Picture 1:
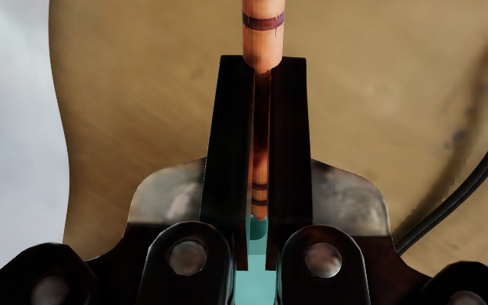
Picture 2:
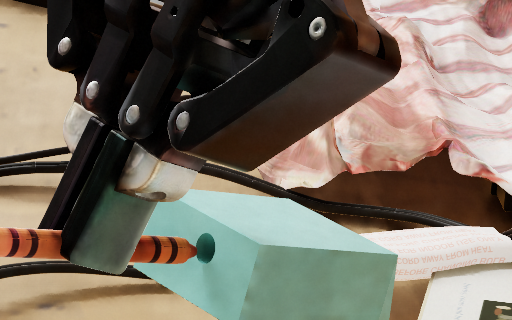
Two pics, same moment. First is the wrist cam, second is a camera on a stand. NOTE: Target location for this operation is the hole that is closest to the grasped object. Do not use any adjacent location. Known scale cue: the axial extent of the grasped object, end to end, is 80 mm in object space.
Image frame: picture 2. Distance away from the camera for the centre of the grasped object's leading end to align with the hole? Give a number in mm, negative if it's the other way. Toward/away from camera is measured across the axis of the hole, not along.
-2.6
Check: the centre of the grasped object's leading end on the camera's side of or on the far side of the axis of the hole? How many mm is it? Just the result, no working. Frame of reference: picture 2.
far side, 2.6 mm
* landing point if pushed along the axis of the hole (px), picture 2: [199, 251]
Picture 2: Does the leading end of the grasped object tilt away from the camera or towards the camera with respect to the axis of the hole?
away
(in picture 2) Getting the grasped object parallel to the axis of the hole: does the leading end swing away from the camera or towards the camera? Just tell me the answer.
towards
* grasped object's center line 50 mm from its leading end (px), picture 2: [63, 244]
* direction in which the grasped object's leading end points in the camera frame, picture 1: [0.02, 0.69, 0.72]
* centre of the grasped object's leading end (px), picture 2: [194, 251]
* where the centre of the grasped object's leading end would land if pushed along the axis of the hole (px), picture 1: [259, 221]
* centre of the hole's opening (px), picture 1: [252, 226]
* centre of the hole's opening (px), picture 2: [205, 248]
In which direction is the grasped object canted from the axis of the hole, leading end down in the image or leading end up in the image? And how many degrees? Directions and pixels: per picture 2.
up, 1°
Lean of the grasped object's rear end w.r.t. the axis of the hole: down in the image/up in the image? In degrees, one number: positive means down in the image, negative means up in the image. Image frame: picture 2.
1
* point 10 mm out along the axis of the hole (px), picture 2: [179, 246]
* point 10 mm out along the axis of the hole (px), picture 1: [254, 204]
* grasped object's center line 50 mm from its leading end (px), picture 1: [261, 71]
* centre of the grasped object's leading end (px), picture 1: [260, 217]
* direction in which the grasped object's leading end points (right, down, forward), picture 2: [0.70, 0.07, 0.71]
